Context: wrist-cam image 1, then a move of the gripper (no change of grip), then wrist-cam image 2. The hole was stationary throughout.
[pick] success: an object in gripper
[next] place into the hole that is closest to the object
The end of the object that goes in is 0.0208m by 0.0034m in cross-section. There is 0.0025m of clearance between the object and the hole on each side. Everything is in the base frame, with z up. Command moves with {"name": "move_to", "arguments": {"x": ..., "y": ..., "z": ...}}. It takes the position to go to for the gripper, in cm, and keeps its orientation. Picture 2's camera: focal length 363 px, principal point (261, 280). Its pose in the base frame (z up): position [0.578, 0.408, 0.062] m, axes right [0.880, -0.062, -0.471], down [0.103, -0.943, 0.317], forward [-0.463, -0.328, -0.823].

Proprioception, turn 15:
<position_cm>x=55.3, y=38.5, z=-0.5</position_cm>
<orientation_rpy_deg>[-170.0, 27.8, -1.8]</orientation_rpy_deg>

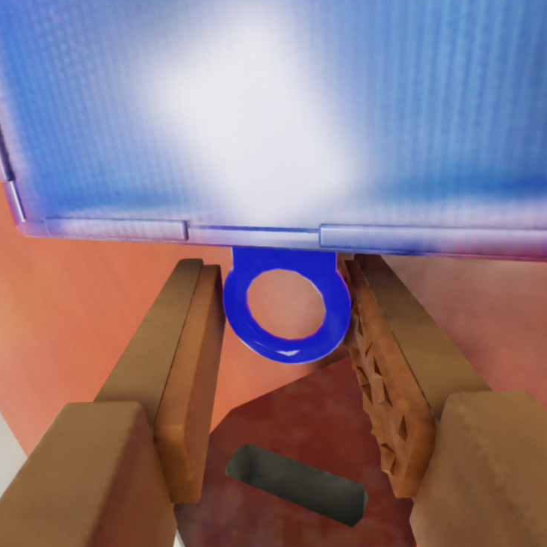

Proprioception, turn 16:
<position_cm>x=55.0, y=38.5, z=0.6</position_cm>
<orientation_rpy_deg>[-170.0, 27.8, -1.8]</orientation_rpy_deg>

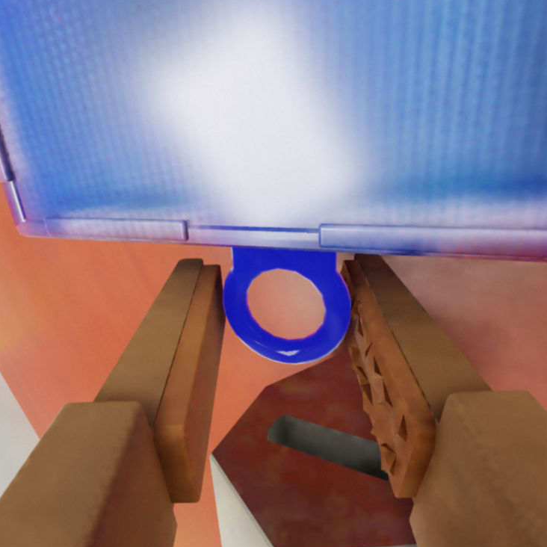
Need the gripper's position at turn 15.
x=55.3, y=38.5, z=-0.5

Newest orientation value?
[-170.0, 27.8, -1.8]
